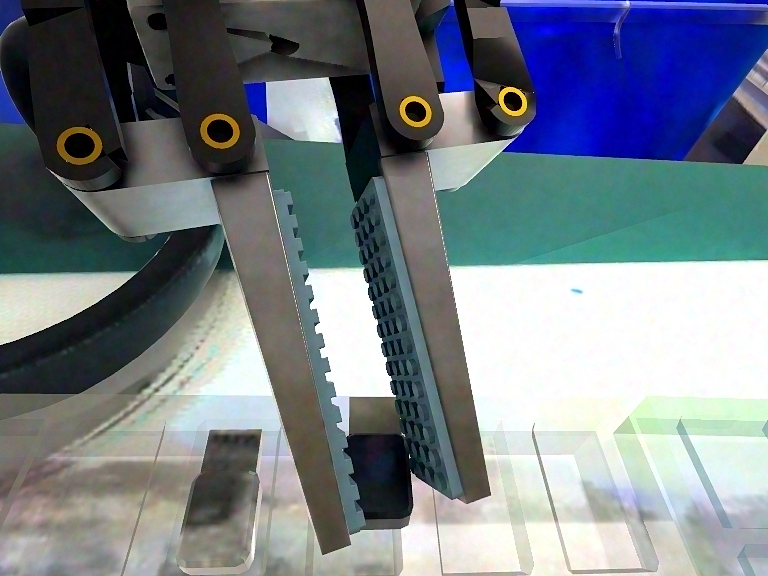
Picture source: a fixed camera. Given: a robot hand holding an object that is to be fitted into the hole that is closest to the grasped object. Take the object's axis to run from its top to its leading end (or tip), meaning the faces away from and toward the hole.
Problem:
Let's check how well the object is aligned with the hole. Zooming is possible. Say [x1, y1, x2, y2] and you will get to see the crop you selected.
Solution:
[220, 246, 550, 576]
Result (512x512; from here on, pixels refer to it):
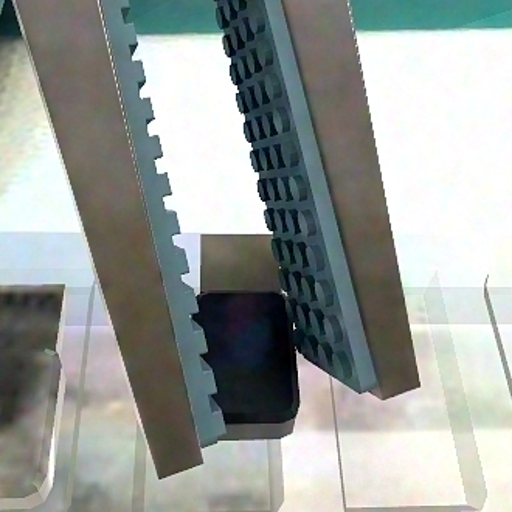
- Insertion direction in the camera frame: [-0.08, 0.69, 0.72]

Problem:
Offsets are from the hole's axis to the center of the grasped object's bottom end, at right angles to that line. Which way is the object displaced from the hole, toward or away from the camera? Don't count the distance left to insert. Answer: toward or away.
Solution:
away

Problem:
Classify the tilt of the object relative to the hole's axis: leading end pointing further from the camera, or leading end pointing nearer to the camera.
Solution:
Nearer

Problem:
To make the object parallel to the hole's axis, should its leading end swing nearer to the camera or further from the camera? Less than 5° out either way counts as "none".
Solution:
none
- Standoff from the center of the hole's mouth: 1.2 mm

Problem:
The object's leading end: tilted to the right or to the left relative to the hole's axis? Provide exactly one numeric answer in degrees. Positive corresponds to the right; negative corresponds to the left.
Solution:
2

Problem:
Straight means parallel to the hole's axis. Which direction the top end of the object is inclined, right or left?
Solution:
It is inclined to the left.
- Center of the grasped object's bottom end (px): (240, 339)

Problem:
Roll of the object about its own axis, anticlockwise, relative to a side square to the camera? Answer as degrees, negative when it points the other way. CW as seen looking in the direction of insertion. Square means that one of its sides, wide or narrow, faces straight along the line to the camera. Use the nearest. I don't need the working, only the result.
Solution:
7

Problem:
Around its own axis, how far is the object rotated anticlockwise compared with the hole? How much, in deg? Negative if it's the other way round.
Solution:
0

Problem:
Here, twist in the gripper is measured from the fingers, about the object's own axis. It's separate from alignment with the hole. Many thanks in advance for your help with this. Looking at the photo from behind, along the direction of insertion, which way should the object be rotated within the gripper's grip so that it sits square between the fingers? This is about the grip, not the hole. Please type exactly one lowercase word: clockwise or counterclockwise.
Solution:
counterclockwise

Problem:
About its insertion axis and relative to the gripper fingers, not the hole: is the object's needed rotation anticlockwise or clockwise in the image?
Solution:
anticlockwise
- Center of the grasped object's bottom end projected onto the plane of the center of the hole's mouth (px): (239, 343)
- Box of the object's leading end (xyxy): [190, 254, 295, 444]
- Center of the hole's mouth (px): (208, 380)
